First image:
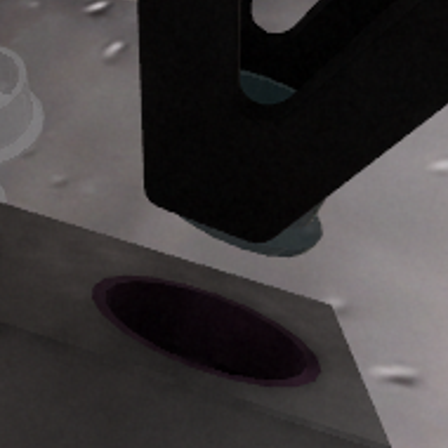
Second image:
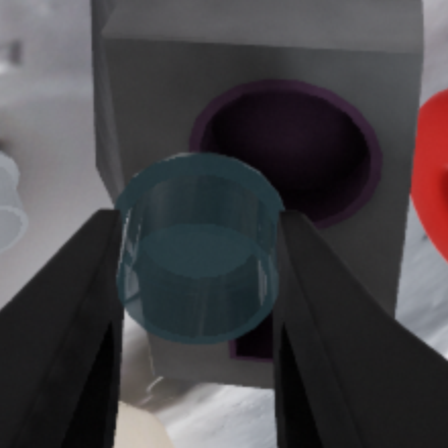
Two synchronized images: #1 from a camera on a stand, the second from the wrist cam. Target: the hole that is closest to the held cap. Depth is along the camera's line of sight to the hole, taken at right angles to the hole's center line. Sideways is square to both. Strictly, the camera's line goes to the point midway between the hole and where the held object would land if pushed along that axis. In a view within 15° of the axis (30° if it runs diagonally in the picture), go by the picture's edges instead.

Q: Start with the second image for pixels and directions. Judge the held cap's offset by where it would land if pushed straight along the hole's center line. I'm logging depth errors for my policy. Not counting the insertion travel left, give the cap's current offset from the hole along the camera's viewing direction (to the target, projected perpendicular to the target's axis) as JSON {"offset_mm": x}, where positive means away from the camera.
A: {"offset_mm": 3.1}
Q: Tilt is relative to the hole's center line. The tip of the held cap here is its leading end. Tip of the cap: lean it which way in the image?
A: Right
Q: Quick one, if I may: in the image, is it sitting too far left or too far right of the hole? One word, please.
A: left
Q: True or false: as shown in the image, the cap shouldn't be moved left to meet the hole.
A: True
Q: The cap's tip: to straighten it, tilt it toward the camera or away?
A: Toward, by 9°.
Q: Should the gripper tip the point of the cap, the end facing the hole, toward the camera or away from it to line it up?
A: Toward the camera
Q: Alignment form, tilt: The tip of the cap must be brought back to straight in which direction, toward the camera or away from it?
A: The tip must be brought back 9° toward the camera.
